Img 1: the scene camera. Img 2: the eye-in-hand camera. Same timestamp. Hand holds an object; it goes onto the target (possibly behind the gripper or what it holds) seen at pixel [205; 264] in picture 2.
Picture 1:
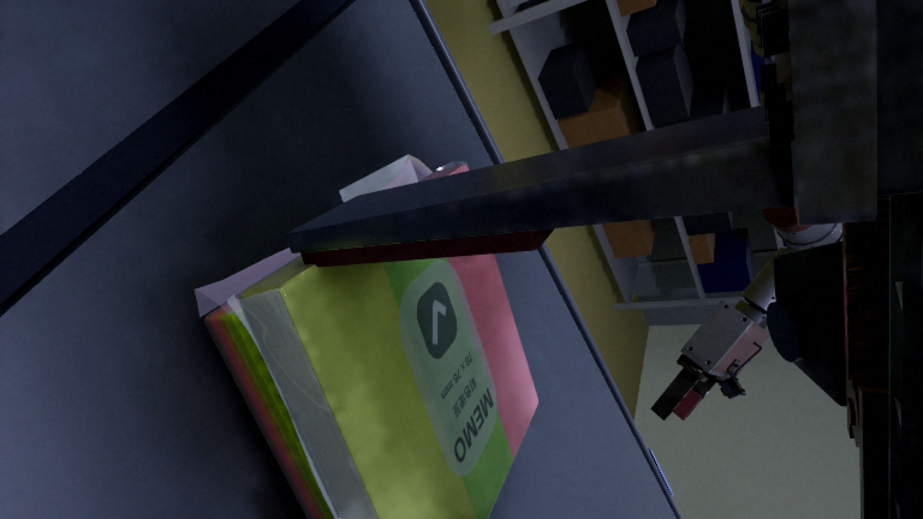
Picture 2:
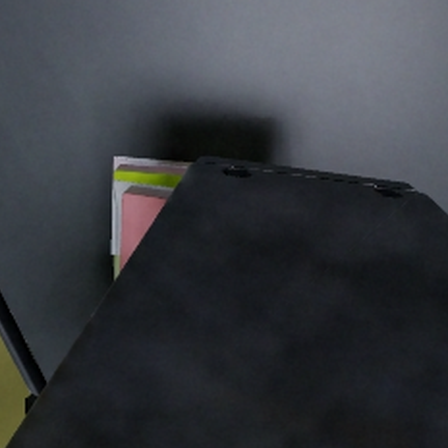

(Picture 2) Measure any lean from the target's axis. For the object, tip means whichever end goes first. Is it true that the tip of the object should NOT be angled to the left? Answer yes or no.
no

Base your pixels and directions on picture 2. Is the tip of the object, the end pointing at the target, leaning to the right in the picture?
Yes

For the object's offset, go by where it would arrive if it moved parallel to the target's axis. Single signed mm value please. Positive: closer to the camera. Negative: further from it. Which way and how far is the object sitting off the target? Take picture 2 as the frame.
-4.0

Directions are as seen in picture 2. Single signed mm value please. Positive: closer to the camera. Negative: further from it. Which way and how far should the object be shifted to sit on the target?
4.0

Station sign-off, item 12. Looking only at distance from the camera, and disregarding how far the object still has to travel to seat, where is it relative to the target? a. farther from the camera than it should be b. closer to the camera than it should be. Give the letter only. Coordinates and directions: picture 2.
a

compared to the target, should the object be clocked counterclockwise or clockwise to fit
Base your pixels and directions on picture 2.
counterclockwise

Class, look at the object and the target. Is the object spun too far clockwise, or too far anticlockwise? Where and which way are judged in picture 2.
clockwise

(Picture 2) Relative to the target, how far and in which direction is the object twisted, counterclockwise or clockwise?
It's twisted 1.6° clockwise.

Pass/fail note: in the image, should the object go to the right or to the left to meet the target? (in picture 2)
To the left
